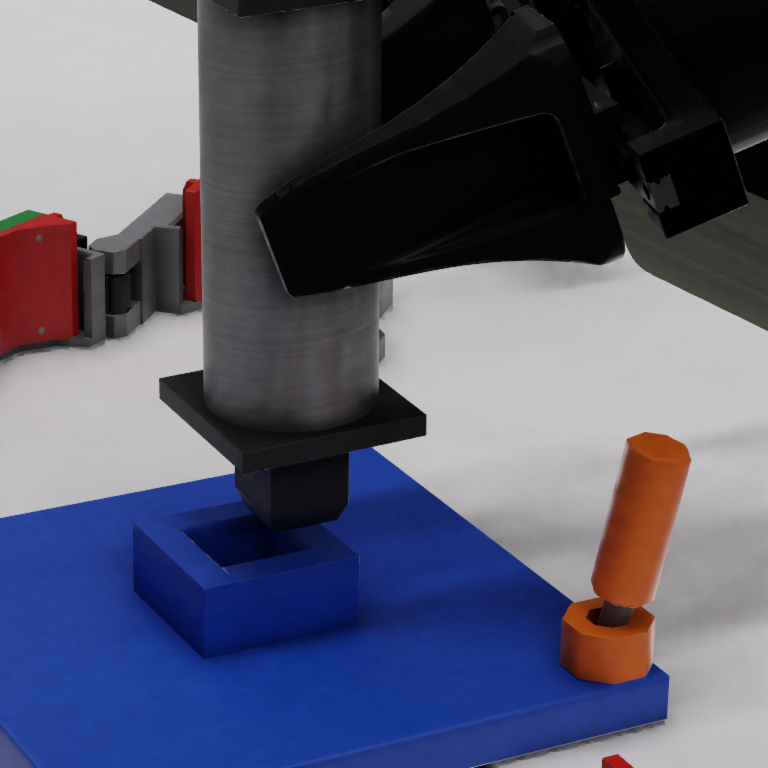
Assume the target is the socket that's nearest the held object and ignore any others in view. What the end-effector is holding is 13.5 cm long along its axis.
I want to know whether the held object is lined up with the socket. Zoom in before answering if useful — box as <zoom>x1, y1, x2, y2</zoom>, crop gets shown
<zoom>70, 200, 540, 670</zoom>
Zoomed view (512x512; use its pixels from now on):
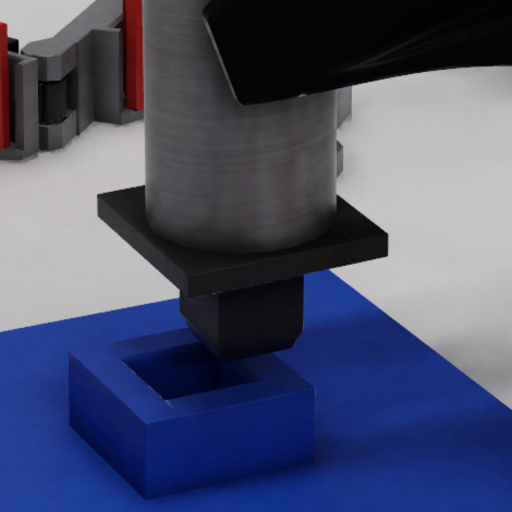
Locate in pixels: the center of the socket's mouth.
(190, 368)
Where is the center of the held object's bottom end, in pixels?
(241, 341)
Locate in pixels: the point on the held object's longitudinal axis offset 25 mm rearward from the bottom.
(241, 235)
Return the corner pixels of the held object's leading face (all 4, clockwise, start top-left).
(188, 333), (259, 317), (295, 349), (222, 365)
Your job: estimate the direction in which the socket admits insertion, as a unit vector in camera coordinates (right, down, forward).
[-0.02, 0.93, 0.38]
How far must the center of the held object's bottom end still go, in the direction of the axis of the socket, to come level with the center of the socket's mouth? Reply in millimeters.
7.6 mm
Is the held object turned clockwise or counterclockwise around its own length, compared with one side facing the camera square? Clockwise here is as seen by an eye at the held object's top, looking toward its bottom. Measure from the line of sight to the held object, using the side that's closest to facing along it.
Counterclockwise
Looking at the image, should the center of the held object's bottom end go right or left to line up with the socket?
Left
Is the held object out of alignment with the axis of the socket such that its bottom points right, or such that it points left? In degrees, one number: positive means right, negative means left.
1
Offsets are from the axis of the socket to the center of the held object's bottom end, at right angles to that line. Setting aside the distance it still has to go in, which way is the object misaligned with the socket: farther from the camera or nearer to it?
Nearer
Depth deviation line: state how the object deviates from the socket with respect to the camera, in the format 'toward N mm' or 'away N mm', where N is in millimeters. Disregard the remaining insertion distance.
toward 2.4 mm
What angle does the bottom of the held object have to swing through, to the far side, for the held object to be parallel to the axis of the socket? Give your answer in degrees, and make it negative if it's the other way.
-2
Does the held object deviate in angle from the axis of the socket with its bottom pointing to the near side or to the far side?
Far side
